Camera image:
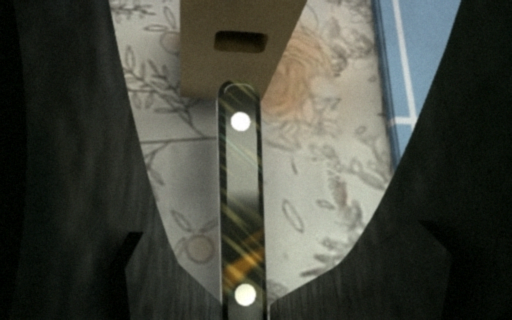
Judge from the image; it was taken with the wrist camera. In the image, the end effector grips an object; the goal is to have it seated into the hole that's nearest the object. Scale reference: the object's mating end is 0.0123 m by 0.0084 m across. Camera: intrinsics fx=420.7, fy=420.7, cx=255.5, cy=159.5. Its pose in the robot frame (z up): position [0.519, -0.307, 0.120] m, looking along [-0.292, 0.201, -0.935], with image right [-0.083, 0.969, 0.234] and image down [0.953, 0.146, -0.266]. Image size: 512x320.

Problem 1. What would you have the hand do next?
Swing the object's rear end 4° nearer to the camera, pivoting on its leading end. Shift the object 1 mm to the right and 7 mm nearer to the camera. Then guide it straight in.
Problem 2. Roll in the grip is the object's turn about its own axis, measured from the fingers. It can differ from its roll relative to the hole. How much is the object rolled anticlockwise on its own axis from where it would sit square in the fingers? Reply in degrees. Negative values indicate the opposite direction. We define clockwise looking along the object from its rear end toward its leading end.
-6
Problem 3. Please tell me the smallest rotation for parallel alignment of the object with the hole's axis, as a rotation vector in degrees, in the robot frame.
[0, -4, -1]
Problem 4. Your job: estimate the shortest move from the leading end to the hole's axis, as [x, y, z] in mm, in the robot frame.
[0.0, -0.4, 7.3]
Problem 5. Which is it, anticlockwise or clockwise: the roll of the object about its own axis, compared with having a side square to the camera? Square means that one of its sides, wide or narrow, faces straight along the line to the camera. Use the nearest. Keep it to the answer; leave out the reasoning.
Clockwise
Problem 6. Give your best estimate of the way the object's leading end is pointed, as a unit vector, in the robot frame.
[-0.99, -0.14, 0.06]
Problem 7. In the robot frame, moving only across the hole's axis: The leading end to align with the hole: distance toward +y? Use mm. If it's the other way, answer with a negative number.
0
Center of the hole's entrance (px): (240, 42)
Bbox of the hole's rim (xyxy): [213, 29, 270, 53]
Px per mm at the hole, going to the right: 3.5
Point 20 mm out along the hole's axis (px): (242, 108)
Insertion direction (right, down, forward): [-0.03, -0.96, 0.27]
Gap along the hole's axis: 9 mm
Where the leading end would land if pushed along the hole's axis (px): (237, 55)
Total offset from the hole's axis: 7 mm
